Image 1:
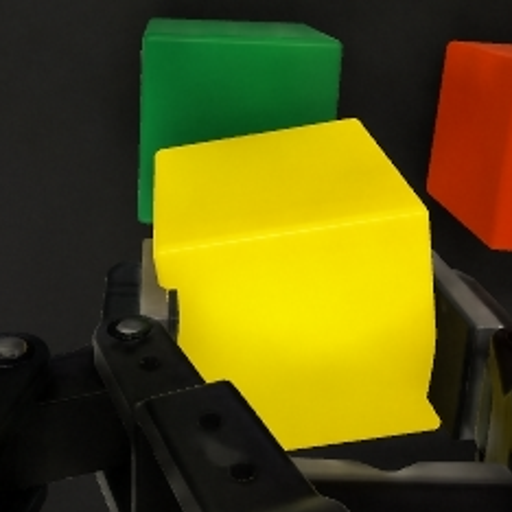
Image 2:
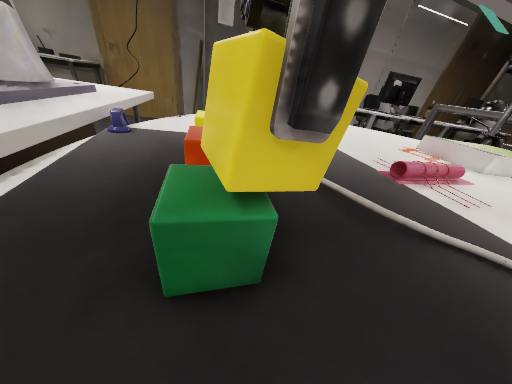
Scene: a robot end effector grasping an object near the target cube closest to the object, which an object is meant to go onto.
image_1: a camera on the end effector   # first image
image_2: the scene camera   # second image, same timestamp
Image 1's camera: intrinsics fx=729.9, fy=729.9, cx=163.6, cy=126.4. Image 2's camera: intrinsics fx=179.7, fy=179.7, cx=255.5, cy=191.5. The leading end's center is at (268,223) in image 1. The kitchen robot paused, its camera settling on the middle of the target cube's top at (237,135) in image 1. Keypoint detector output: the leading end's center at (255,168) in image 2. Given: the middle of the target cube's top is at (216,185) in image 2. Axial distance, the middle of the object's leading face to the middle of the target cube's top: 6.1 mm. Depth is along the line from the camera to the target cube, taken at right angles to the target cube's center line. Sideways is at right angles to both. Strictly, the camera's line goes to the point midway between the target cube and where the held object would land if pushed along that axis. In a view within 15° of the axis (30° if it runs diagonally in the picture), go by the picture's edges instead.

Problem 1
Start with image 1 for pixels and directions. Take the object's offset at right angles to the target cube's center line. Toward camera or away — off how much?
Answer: 22.4 mm away from the camera.
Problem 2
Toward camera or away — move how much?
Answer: 22.4 mm toward the camera.
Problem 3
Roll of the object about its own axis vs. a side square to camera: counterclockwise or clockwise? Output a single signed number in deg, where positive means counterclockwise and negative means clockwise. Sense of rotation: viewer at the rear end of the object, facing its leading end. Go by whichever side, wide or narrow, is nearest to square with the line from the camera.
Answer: -8
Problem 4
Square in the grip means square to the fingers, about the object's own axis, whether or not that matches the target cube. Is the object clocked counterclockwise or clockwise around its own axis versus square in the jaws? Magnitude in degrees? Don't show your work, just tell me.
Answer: 12° counterclockwise
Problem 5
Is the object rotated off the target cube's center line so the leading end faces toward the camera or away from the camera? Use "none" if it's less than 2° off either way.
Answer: toward
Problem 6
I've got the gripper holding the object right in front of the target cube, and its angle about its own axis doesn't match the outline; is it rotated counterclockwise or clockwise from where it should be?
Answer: It's rotated 12° counterclockwise from where it should be.
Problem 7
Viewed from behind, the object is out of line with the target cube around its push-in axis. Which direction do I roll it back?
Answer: Clockwise
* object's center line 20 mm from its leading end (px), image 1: (280,264)
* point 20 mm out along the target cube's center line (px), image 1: (246,156)
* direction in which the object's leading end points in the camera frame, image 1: [-0.01, -0.34, 0.94]
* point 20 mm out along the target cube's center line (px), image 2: (218,145)
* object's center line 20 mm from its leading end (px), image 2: (265,131)
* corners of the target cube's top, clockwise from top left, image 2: (169,162), (253,166), (280,216), (146,221)
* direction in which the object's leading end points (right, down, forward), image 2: [-0.26, 0.85, 0.47]
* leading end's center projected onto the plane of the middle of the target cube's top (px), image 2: (253,178)
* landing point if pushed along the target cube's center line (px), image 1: (265,214)
